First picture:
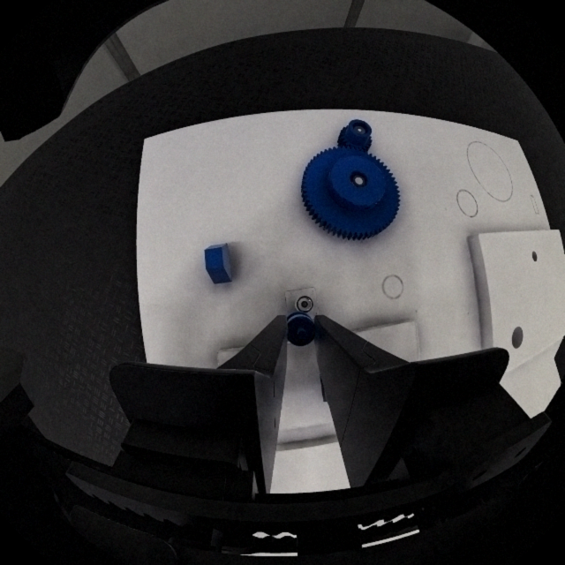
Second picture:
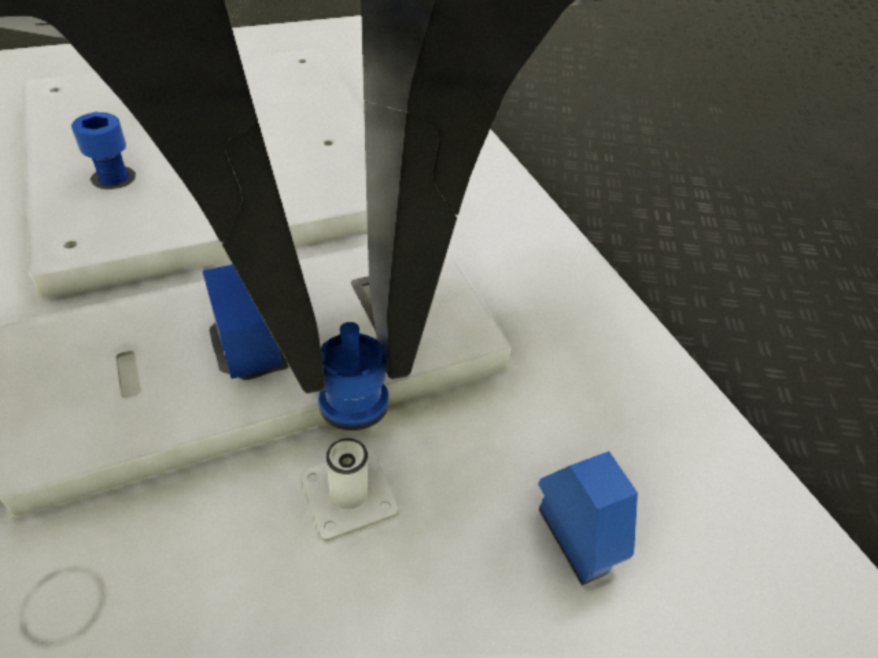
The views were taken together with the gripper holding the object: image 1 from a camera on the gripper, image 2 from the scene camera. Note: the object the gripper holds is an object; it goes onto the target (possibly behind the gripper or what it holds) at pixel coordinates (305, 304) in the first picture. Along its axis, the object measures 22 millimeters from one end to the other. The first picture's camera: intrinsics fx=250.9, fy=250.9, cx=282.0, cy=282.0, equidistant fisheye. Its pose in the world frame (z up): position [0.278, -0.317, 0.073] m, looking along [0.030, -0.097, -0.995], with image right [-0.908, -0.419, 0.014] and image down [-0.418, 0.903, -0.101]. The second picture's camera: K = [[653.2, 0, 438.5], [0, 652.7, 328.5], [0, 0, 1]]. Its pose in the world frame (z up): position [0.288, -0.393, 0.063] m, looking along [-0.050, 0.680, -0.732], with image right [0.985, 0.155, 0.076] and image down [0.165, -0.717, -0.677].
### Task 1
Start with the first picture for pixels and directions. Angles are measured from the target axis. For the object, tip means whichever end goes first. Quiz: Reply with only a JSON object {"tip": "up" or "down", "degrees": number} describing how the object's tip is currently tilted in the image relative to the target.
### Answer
{"tip": "up", "degrees": 6}

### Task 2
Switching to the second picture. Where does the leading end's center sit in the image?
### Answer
(354, 405)

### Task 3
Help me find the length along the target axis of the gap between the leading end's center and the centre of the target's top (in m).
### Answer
0.0016 m

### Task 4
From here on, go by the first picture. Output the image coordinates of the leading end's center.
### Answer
(298, 325)

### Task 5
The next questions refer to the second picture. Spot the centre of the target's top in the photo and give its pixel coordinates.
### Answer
(346, 454)

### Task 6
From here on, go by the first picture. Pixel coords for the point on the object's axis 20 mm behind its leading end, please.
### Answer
(301, 334)

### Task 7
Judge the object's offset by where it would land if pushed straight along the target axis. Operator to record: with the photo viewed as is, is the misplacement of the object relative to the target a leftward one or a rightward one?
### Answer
Leftward

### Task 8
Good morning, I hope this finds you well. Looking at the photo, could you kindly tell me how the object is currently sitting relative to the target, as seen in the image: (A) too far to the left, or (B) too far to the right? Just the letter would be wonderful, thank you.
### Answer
A

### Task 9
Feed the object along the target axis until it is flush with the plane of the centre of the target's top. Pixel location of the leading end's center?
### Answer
(297, 325)

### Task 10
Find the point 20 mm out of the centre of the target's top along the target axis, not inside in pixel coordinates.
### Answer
(309, 303)

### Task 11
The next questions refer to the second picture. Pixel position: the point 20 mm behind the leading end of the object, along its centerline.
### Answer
(349, 335)

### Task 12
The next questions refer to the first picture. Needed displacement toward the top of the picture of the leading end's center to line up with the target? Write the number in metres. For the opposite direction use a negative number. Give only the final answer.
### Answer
0.0106

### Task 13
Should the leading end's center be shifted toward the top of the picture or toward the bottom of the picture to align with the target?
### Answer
up

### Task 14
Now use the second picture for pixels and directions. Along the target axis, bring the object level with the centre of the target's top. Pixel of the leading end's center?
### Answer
(354, 409)

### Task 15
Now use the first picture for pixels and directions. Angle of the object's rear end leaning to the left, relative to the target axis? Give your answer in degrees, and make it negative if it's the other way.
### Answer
0

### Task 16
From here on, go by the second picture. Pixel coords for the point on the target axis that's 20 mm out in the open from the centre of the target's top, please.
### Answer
(343, 395)

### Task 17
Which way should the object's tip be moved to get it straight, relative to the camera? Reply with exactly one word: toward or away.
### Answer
away

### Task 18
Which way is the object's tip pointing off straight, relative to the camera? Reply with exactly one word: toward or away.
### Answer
toward

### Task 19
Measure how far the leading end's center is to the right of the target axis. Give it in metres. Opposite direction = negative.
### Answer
0.0020
